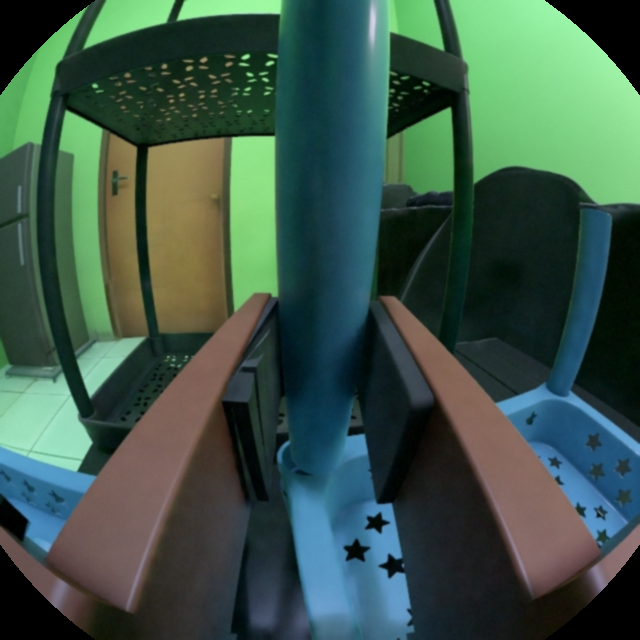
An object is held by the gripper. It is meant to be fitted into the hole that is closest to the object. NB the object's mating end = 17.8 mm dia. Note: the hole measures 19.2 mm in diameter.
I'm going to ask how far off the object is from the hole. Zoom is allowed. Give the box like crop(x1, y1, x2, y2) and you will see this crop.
crop(120, 270, 490, 640)
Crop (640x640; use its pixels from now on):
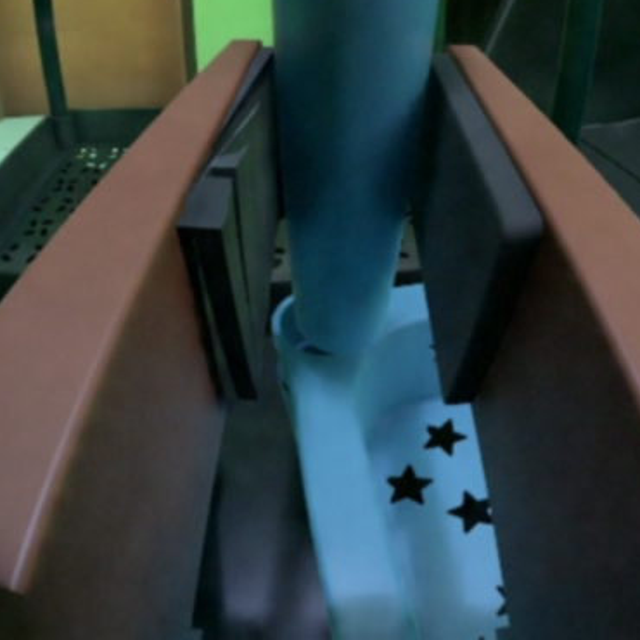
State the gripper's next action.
Tilt the object's top 8 degrees away from the camera, pivoting on its bottom. Move the object 3.7 mm left and 8.8 mm away from the camera. Then push it straight in.
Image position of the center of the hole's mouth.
(322, 321)
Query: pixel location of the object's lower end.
(340, 319)
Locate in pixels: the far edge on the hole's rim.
(323, 291)
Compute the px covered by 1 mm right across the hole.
4.5
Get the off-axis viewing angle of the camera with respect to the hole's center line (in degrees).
42
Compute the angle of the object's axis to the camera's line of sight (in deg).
34
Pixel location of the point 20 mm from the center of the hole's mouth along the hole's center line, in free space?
(321, 255)
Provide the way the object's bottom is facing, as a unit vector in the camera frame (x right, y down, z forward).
[-0.03, 0.88, 0.46]
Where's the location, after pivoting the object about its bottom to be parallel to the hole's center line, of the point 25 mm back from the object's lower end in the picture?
(342, 219)
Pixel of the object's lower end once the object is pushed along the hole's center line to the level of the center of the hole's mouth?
(339, 351)
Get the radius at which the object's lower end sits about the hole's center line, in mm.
9.6
